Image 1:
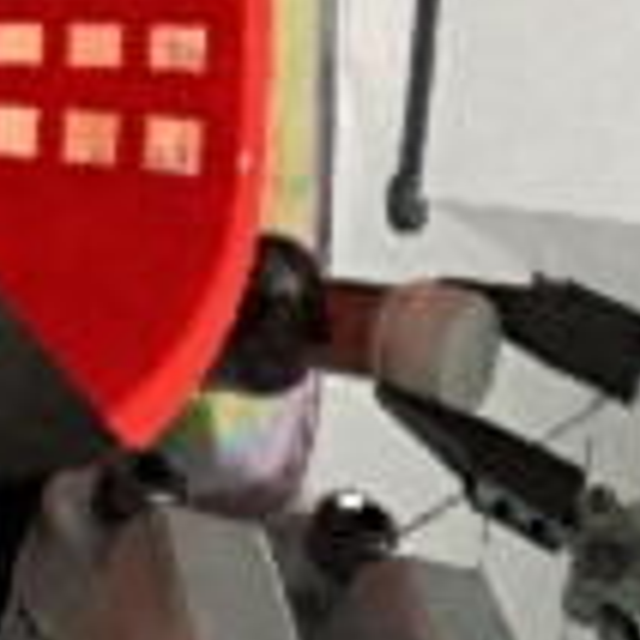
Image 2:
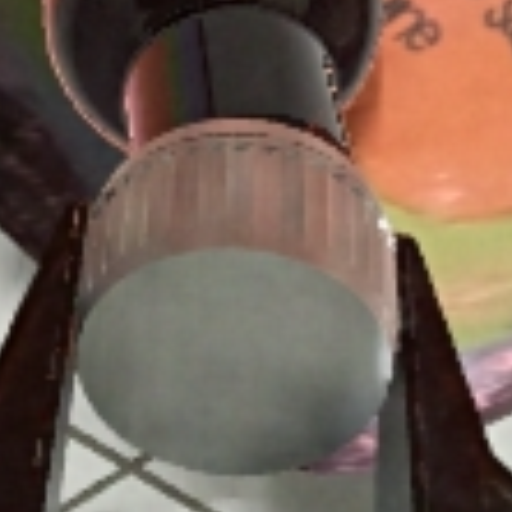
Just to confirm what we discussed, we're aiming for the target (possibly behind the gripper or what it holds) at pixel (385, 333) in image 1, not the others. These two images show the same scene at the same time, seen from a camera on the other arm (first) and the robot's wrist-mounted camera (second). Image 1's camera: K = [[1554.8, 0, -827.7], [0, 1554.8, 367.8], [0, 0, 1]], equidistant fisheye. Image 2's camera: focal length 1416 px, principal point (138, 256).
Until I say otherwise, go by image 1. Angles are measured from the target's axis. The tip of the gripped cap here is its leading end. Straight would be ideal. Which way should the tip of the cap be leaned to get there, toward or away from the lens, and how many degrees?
Toward the lens, 9°

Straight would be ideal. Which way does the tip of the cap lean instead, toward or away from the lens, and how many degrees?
Away from the lens, 9°

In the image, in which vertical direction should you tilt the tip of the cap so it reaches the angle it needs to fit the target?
Down

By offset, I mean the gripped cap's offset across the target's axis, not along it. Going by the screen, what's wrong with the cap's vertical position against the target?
It's low

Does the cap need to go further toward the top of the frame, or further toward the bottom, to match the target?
Further toward the top
